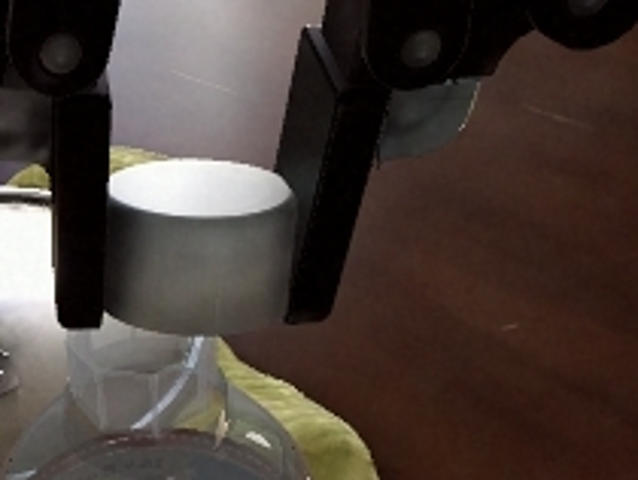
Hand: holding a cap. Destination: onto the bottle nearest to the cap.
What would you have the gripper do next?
Swing the cap's back end 5° to the left and 16° nearer to the camera, pivoting on its bottom. Shift the cap 8.2 mm to the left and 2.8 mm further from the camera. Then guide it straight on.

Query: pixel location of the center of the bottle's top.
(140, 329)

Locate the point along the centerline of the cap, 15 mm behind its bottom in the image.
(198, 198)

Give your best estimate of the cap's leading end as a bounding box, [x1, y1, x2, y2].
[94, 260, 291, 337]

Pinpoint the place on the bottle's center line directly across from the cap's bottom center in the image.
(138, 287)

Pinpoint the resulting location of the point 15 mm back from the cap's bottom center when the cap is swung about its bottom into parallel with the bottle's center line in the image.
(190, 212)

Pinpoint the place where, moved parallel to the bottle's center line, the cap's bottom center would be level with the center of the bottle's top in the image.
(192, 337)

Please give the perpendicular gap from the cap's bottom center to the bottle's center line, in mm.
8.7 mm
